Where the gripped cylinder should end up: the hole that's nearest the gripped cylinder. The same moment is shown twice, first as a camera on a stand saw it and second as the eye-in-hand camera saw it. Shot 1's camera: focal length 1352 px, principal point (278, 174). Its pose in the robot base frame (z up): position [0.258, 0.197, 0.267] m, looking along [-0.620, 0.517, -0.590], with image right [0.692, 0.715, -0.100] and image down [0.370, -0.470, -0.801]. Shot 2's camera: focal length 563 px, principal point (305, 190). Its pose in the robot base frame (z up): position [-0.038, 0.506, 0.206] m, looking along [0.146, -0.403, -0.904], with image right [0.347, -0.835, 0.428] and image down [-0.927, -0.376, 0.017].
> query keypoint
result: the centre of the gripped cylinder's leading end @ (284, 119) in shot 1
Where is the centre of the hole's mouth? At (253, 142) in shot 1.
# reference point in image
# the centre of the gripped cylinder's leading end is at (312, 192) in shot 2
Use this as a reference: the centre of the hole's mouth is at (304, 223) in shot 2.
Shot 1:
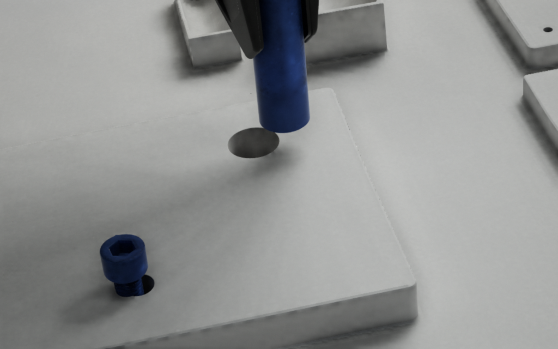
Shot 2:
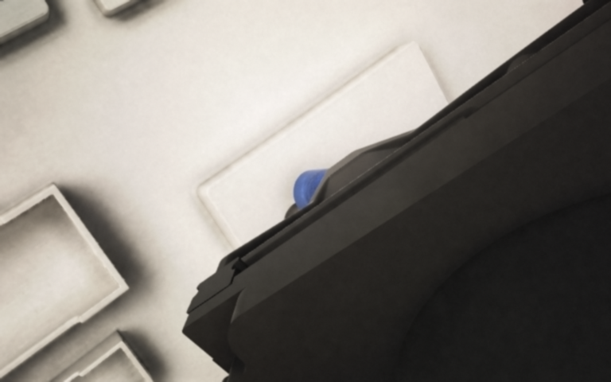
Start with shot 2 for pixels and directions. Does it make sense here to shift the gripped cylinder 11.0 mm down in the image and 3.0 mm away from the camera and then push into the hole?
Yes. It's already straight, so go ahead.
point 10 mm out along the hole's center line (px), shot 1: (249, 116)
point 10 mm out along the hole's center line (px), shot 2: (317, 225)
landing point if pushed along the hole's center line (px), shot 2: (300, 192)
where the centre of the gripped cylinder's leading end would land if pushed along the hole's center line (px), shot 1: (287, 144)
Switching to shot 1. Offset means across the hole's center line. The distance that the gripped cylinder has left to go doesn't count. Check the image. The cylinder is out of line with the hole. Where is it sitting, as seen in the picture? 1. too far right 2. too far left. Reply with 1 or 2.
1
